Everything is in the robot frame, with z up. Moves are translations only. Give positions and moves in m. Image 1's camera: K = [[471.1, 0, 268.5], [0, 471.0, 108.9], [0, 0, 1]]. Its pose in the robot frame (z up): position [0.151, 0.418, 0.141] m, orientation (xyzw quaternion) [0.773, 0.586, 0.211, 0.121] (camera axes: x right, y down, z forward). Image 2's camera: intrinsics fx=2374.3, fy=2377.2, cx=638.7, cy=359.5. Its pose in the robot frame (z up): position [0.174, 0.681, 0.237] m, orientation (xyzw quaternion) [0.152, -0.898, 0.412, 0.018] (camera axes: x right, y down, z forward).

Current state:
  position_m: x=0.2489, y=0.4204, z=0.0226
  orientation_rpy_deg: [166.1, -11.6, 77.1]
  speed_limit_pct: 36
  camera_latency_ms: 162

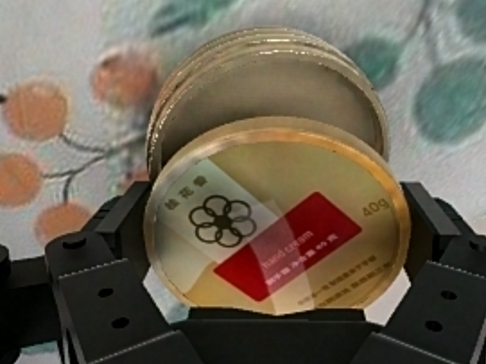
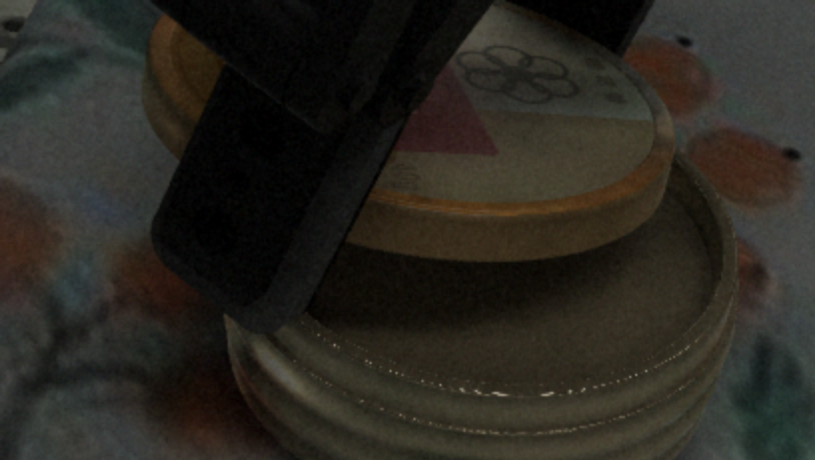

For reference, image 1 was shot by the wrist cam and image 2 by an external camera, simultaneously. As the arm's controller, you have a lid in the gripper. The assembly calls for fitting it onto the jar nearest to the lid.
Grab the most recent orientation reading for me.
[166.1, -11.6, 77.1]
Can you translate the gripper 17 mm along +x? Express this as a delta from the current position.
x=0.0170, y=0.0000, z=0.0000
